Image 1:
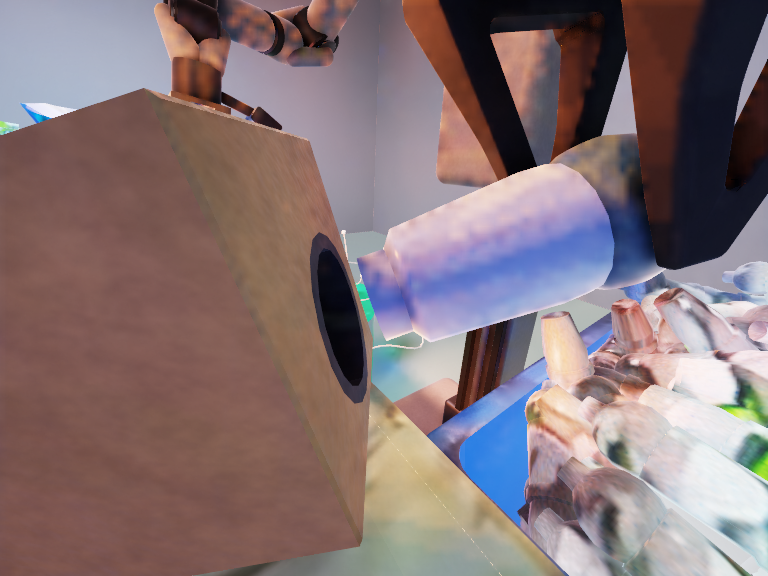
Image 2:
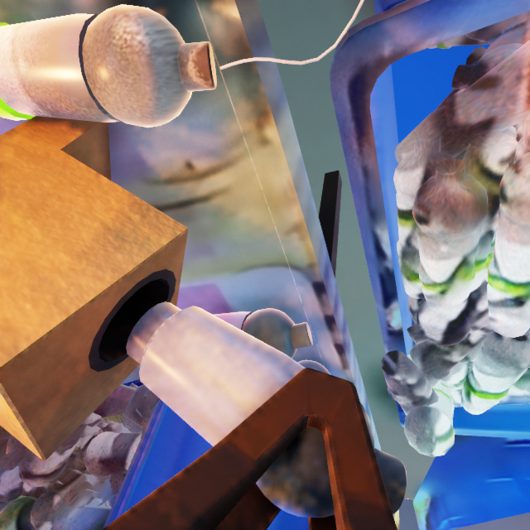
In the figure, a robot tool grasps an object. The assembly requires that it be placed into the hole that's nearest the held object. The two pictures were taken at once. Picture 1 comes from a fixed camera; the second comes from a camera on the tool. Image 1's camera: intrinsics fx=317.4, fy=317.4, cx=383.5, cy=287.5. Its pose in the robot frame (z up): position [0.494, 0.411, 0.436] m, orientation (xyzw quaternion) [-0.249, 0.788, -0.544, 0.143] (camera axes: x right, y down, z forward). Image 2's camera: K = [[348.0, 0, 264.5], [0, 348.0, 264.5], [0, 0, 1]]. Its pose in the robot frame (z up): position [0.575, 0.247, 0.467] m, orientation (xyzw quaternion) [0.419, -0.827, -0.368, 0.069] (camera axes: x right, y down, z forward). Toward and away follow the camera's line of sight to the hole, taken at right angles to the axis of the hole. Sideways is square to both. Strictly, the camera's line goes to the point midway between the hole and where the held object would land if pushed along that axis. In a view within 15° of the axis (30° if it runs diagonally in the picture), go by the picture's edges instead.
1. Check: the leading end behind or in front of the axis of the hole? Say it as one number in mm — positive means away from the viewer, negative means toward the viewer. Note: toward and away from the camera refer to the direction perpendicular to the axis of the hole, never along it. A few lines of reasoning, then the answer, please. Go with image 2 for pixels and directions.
Image 2: leading end at (151, 329), hole at (137, 319)
Image 1: leading end at (371, 299), hole at (343, 315)
Let g be the gap along the axis, d the offset away from image 2's camera, and s the offset downward in image 2
s ≈ 0.0 mm
In image 2 it looks 5.9 mm out along the axis: 0.93 g + 0.37 d = 5.9
In image 1 it looks -2.3 mm across the axis (down is positive): 0.77 d - 0.64 s = -2.3
Solving: g = 7.5 mm, d = -3.0 mm
So: -3.0
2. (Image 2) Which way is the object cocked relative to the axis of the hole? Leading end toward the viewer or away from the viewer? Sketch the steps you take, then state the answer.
If it were straight, the object would be seen about 71° from end-on
It's seen about 63° from end-on
Its rear end leans 71 - 63 = 8° toward the viewer, so its leading end points away from the viewer
So: Away
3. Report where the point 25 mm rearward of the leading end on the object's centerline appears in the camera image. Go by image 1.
(464, 265)
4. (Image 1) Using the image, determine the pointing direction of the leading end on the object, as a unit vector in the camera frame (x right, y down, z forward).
[-0.94, 0.34, 0.00]
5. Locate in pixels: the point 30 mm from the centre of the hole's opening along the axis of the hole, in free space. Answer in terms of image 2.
(205, 367)
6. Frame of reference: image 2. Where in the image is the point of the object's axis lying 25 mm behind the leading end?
(208, 369)
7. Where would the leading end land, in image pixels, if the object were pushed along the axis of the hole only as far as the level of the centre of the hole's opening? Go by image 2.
(134, 317)
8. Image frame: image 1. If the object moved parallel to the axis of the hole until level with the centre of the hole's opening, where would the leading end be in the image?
(343, 306)
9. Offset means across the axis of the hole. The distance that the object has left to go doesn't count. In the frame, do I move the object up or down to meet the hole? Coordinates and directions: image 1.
down
